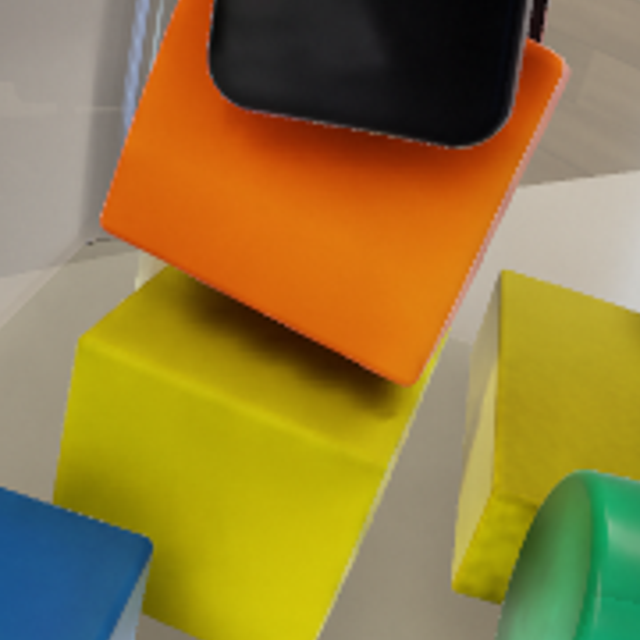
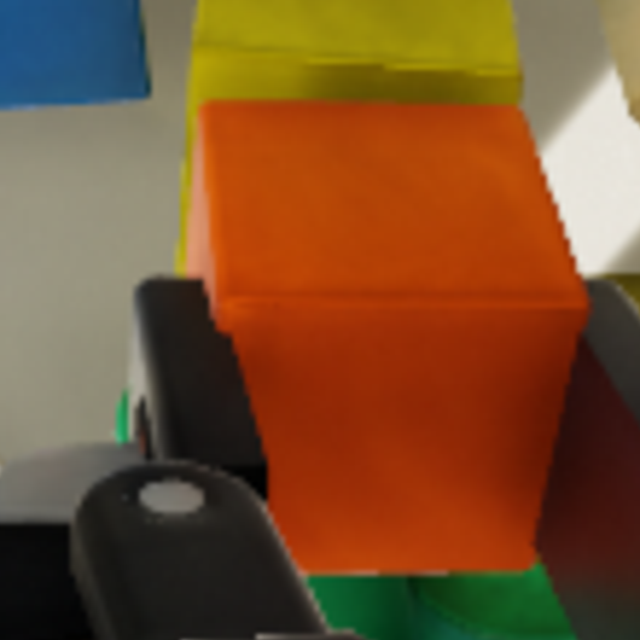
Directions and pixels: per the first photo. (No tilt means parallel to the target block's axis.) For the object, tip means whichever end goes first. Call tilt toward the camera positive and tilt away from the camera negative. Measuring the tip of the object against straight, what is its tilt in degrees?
+7°

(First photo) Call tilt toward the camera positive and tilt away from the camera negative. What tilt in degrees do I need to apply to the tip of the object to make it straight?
-7°

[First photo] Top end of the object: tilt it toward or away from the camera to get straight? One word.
toward

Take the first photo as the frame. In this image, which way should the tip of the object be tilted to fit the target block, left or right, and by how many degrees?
Right, 9 degrees

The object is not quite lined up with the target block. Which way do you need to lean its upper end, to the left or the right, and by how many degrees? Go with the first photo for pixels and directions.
To the left, 9°

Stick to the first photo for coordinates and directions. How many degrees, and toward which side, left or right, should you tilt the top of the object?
9 degrees, left
